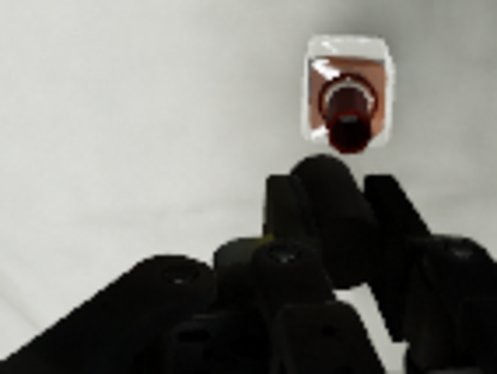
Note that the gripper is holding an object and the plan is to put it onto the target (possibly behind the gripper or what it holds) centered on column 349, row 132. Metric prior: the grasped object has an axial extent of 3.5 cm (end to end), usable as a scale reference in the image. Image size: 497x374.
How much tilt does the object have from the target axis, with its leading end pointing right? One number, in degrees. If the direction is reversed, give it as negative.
-11.1
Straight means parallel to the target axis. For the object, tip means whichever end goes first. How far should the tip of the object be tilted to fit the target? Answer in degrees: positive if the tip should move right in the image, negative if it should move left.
+11.1°
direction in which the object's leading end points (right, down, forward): [0.01, -0.36, 0.93]
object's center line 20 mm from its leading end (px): (334, 223)
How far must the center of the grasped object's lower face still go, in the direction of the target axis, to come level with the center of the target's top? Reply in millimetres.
Can't tell exactly from this far: probably 7 to 28 mm. A closer look would help.
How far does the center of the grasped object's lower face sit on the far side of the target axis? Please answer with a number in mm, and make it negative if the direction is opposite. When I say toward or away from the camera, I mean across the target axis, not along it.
8.0
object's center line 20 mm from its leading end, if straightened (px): (316, 218)
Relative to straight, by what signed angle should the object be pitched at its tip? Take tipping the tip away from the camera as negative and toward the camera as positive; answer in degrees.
-3.6°
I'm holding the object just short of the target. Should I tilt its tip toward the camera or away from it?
Away from the camera.
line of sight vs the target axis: 16.1°
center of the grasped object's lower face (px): (319, 186)
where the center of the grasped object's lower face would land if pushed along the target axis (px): (321, 161)
